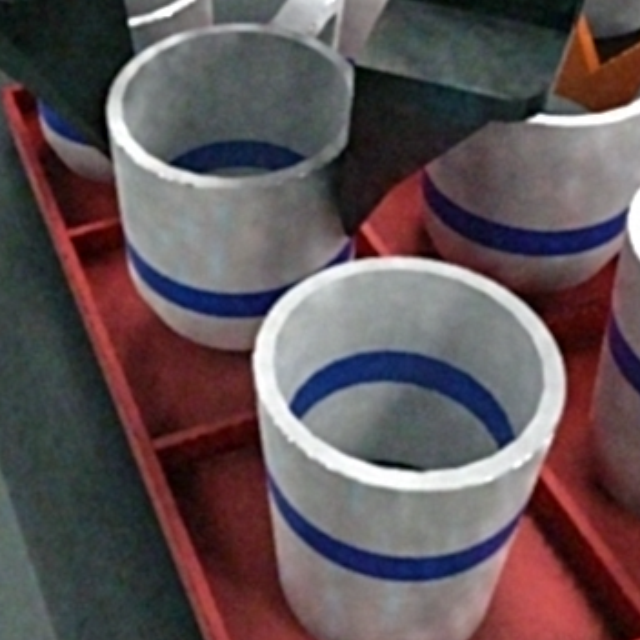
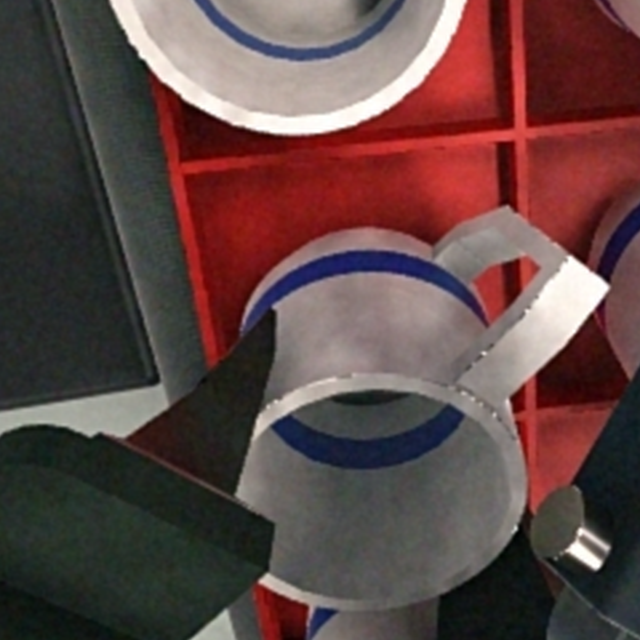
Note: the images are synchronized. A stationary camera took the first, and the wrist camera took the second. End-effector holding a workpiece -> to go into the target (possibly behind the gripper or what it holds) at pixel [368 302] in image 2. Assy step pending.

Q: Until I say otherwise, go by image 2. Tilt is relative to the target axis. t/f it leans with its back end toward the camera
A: false
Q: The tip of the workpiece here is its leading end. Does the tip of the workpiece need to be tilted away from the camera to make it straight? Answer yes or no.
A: yes
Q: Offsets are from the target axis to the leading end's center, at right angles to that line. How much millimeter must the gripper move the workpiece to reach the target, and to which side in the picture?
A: 1 mm to the right
